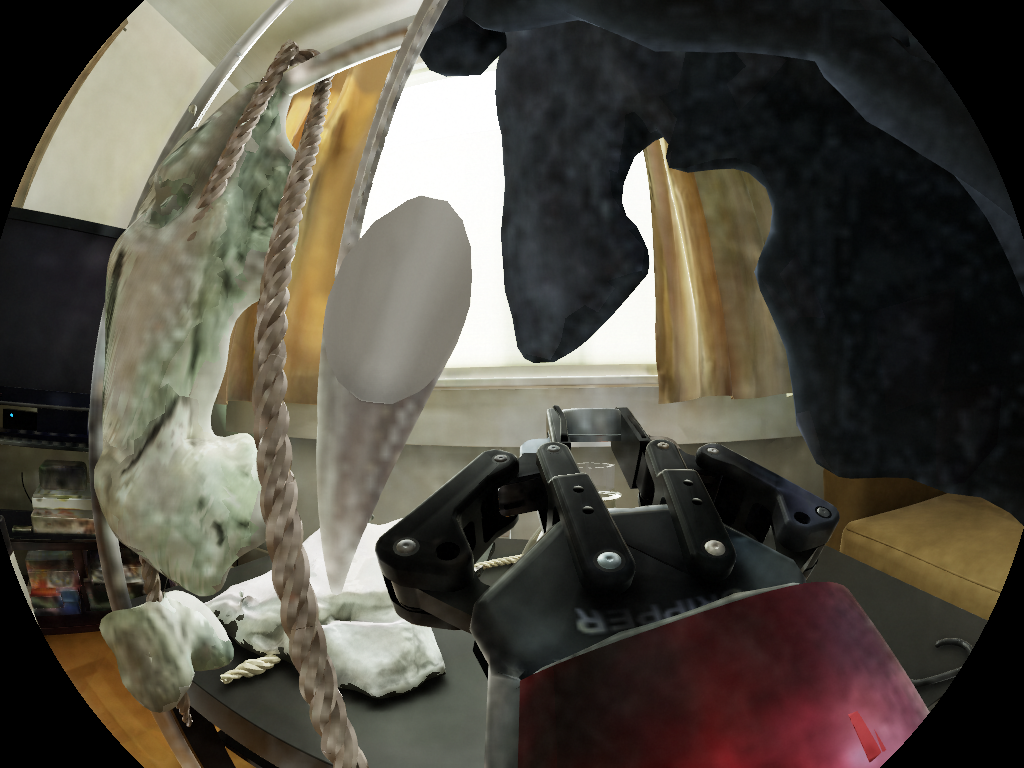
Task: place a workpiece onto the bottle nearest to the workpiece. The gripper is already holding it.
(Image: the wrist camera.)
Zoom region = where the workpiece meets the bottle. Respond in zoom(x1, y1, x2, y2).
zoom(530, 400, 630, 500)
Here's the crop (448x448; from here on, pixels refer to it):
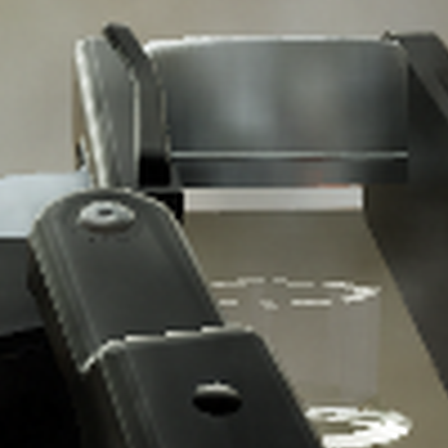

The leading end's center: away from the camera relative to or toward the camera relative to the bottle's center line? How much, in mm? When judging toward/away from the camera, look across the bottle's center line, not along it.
Unclear from this view: probably between 5 mm toward and 13 mm away. A closer look or another angle would help.

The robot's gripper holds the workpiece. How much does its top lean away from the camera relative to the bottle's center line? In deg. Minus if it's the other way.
1
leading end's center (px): (268, 183)
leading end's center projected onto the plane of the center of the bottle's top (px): (267, 289)
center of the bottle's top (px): (263, 292)
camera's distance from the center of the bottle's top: 16.6 cm
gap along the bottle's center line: 11 mm

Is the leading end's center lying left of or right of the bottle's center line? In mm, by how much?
0 mm

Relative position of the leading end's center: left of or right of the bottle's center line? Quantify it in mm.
0 mm
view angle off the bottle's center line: 84°
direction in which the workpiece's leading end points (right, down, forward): [0.00, 0.99, -0.13]
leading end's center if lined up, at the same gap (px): (265, 184)
